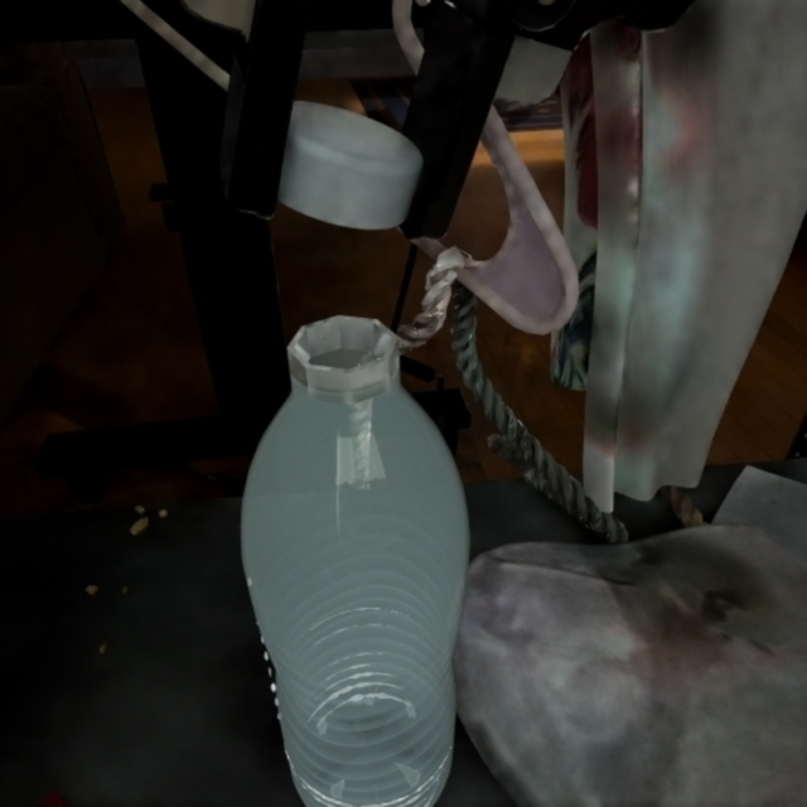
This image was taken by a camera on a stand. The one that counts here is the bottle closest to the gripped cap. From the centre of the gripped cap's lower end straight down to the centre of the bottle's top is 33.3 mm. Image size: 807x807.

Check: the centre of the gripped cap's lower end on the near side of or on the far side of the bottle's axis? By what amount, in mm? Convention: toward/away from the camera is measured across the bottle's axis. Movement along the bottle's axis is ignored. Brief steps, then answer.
Lower end at (332, 193), bottle at (343, 341)
Gap along the axis ≈ 33.3 mm
Pushed straight on, it lands at (344, 342)
Its miss has a component of 0.8 px to the near side
Scale that way ≈ 2.35 px/mm
Offset = 0.8 / 2.35 = 0.3 mm
Final answer: near side, 0.3 mm
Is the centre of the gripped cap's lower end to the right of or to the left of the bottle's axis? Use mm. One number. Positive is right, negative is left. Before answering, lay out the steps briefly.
Lower end at (332, 193), bottle at (343, 341)
Gap along the axis ≈ 33.3 mm
Pushed straight on, it lands at (344, 342)
Its miss has a component of 1.6 px right
Scale that way ≈ 4.53 px/mm
Offset = 1.6 / 4.53 = 0.4 mm
Final answer: 0.4
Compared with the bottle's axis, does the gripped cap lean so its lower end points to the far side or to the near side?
far side
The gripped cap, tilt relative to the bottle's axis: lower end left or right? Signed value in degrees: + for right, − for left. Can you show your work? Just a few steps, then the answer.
Lower end at (332, 193)
10 mm back along its center line: (345, 141)
If it were straight, that would be at (328, 138)
The difference has a component of 17.0 px right
At about 5.52 px/mm, that's 17.0 / 5.52 = 3.1 mm
Its tail end leans asin(3.1 / 10) = 18° that way, so its lower end points left
Final answer: -18
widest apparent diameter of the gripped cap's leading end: 158 px
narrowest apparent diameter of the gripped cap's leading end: 56 px
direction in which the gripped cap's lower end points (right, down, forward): [-0.30, 0.76, 0.58]
